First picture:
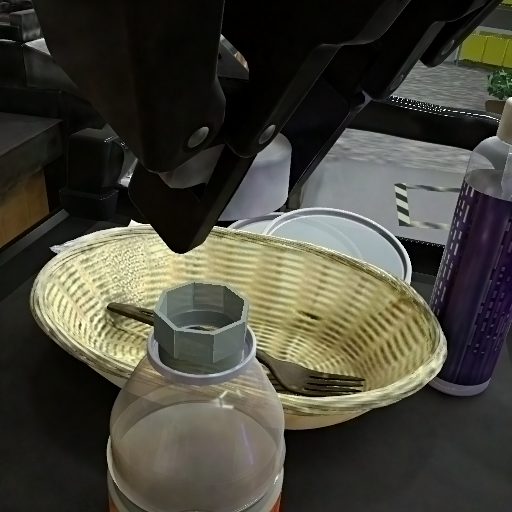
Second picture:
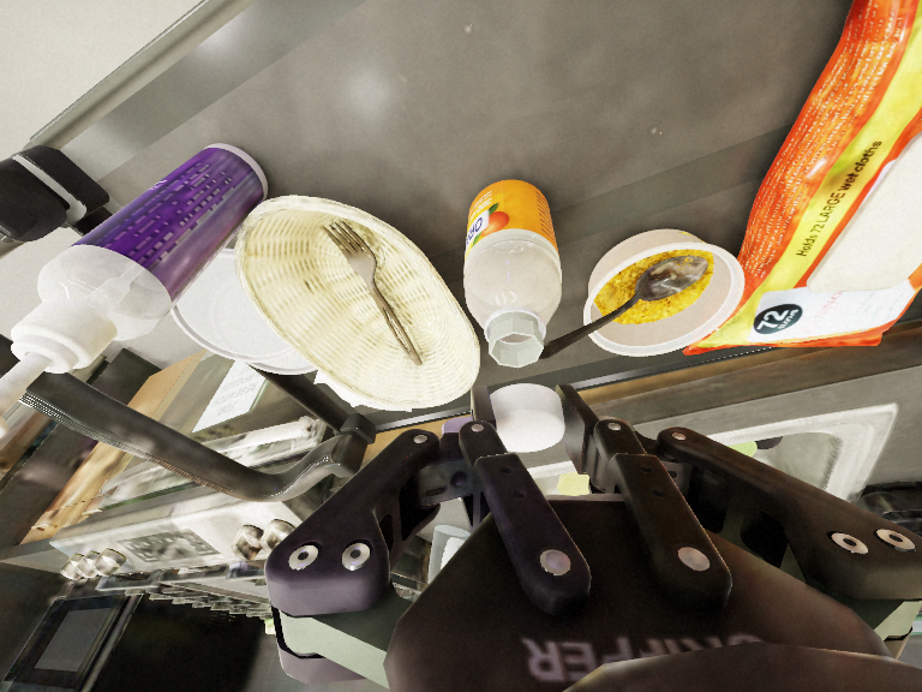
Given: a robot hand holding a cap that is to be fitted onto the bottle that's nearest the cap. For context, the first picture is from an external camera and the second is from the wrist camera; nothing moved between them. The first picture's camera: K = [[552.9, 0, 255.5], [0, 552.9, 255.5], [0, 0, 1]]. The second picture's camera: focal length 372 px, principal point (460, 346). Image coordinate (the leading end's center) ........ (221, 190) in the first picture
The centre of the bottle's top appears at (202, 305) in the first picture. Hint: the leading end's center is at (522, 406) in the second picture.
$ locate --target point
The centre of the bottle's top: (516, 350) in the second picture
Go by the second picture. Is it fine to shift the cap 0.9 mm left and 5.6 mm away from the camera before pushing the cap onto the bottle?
Yes. It's already straight, so go ahead.
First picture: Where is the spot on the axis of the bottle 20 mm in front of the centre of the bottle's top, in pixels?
(203, 246)
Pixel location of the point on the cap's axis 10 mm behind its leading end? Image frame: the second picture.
(524, 426)
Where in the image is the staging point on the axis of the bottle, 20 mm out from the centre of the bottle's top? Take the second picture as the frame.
(518, 381)
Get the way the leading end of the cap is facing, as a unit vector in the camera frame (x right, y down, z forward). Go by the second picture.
[0.04, -0.73, 0.68]
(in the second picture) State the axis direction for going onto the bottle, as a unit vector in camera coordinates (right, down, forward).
[0.04, -0.73, 0.68]
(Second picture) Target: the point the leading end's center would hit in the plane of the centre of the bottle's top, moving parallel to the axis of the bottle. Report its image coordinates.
(517, 343)
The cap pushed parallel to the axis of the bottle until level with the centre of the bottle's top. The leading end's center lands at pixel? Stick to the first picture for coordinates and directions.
(216, 313)
